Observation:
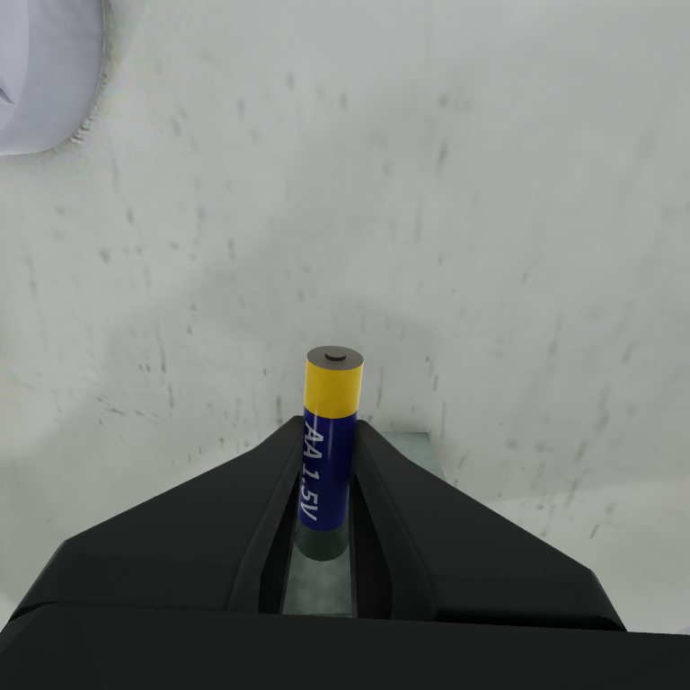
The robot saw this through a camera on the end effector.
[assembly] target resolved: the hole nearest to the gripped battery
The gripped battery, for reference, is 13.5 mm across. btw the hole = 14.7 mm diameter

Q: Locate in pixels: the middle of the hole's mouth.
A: (321, 537)

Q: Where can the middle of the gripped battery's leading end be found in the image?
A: (321, 513)

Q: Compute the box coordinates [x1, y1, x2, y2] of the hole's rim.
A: [295, 516, 348, 561]

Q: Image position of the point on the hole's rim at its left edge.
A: (295, 535)

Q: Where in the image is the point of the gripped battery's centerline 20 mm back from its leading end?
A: (326, 454)

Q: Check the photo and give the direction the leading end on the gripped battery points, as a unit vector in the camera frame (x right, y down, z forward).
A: [-0.09, 0.91, 0.40]

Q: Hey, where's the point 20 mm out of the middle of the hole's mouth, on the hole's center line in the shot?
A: (327, 483)

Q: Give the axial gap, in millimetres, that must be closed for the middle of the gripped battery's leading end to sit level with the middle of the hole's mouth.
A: 4.1 mm

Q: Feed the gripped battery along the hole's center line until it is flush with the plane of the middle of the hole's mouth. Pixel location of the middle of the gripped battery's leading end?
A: (320, 523)

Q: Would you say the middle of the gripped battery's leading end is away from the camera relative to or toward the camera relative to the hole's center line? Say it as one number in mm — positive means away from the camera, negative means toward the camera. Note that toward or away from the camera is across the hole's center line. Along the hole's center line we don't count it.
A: +4.8

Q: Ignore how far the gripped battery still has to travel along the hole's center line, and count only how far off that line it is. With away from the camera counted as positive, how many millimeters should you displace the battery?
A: -4.8 mm

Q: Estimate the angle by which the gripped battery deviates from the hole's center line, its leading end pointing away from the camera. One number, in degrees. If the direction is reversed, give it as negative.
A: -4.0

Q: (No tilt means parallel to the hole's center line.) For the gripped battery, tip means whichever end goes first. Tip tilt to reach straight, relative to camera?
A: 4.0° away from the camera.
